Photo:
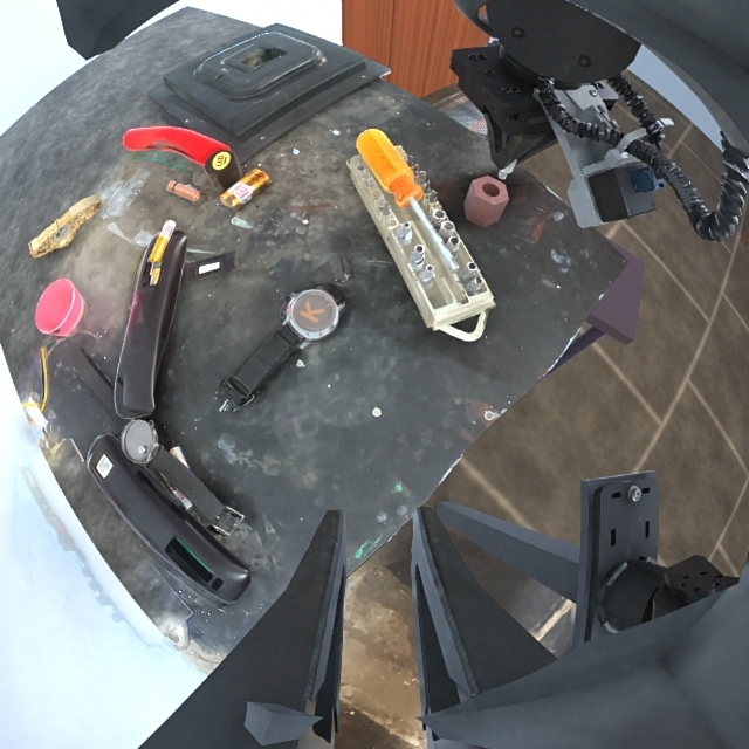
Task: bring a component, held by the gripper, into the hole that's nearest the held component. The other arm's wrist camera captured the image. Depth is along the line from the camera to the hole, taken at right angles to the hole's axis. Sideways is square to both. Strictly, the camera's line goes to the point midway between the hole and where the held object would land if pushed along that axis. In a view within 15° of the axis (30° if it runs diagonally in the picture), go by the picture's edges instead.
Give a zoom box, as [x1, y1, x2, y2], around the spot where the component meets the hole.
[430, 130, 550, 250]
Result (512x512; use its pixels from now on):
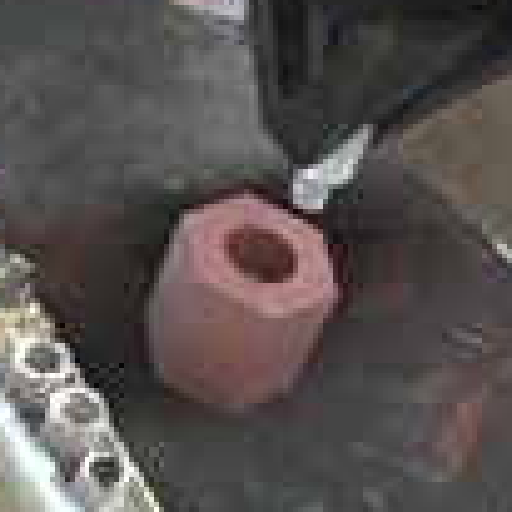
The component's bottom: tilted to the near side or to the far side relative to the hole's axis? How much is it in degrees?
Unclear from this view: somewhere between 18° to the near side and 13° to the far side. I'd look again from closer, or from another side.
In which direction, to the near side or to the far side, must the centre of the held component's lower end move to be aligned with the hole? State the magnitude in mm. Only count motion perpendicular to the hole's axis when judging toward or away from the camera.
4.4 mm to the far side
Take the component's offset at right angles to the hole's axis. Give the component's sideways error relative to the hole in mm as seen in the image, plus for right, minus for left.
+4.0 mm
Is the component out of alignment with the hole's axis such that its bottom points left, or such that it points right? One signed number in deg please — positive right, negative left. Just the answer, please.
0
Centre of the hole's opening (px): (260, 254)
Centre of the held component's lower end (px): (307, 198)
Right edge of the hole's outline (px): (296, 271)
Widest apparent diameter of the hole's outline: 80 px
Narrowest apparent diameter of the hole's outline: 52 px
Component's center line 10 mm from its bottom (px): (321, 166)
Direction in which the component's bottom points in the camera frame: [-0.02, 0.22, 0.98]
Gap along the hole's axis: 25.4 mm
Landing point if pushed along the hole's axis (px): (272, 274)
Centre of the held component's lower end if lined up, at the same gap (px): (294, 177)
